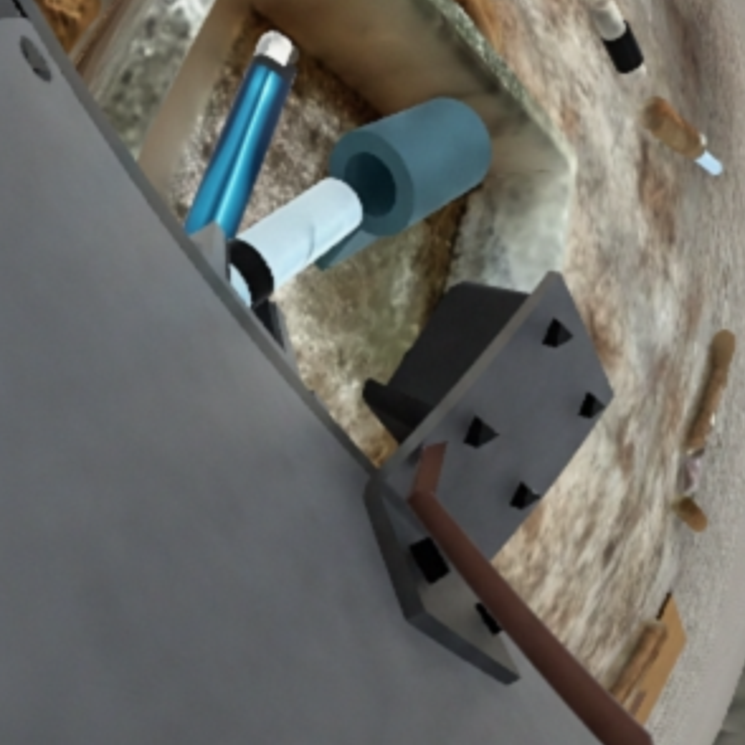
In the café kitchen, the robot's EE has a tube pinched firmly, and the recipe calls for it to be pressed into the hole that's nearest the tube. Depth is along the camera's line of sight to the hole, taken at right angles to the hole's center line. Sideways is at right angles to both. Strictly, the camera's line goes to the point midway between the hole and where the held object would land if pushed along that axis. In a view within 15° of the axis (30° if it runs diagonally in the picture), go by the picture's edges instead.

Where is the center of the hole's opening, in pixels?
(369, 184)
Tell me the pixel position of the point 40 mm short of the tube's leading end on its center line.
(253, 265)
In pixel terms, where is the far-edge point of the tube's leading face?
(322, 212)
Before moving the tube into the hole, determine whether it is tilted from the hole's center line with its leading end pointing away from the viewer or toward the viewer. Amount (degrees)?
Away, 1°
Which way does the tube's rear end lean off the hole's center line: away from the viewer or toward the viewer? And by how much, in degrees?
Toward, 1°
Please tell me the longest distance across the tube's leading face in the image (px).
58 px
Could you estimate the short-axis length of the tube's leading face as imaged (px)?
38 px
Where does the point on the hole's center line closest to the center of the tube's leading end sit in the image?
(360, 189)
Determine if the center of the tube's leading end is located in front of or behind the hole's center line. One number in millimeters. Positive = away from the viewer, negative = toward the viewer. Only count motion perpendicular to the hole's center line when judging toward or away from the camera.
12
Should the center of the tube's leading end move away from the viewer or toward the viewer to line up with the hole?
Toward
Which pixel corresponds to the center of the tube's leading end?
(339, 203)
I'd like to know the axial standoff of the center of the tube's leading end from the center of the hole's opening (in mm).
4 mm
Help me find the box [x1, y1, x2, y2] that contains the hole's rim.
[344, 151, 396, 217]
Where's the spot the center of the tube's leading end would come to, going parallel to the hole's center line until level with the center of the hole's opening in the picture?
(348, 199)
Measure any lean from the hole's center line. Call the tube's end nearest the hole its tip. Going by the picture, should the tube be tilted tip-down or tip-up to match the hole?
tip-down
